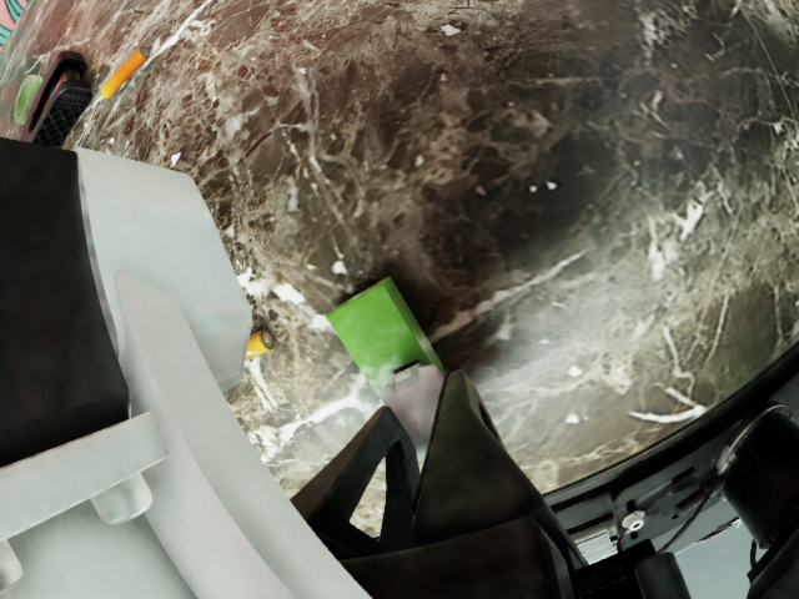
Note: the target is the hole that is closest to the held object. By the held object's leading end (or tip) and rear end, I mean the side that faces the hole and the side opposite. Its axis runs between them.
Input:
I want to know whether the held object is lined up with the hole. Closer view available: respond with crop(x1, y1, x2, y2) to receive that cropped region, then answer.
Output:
crop(340, 300, 470, 430)
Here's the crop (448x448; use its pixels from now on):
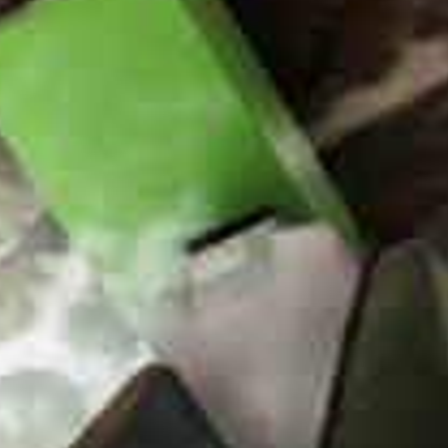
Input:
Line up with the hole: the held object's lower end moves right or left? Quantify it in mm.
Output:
Left, 0.2 mm
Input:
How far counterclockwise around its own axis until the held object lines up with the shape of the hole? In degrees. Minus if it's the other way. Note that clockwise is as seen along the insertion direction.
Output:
0
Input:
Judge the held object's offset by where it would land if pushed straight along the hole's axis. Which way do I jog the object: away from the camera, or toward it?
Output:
away
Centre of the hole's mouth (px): (237,239)
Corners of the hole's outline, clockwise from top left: (186,244), (270,204), (289,234), (205,273)
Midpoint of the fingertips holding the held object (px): (292,356)
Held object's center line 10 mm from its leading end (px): (226,280)
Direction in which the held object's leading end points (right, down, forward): [0.16, -0.23, 0.96]
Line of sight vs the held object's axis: 26°
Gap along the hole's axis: 5.9 mm
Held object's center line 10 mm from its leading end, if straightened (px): (226,281)
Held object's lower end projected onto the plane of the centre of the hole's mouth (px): (246,218)
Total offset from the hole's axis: 3.0 mm
